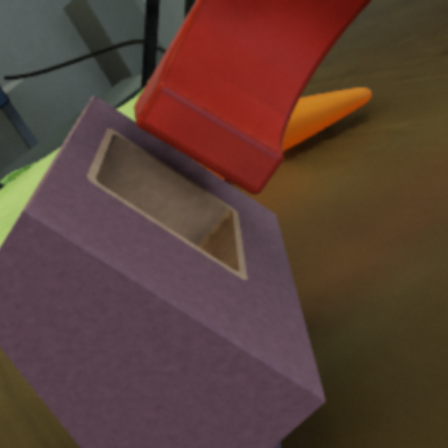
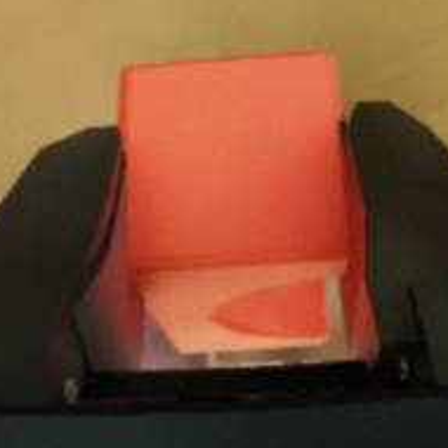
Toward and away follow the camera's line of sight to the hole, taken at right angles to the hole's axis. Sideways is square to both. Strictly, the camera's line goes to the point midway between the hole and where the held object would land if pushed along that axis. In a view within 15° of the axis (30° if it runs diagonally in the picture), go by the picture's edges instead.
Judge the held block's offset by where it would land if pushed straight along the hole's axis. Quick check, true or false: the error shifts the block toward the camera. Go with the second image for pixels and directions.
True
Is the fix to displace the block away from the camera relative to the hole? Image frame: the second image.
Yes
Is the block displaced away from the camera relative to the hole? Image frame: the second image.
No
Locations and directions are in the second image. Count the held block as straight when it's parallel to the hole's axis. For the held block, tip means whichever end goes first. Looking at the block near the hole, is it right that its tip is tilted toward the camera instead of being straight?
No
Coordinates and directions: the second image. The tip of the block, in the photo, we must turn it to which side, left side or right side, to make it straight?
left
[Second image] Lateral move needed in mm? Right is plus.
9.2 mm
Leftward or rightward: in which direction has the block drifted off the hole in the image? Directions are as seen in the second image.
Leftward
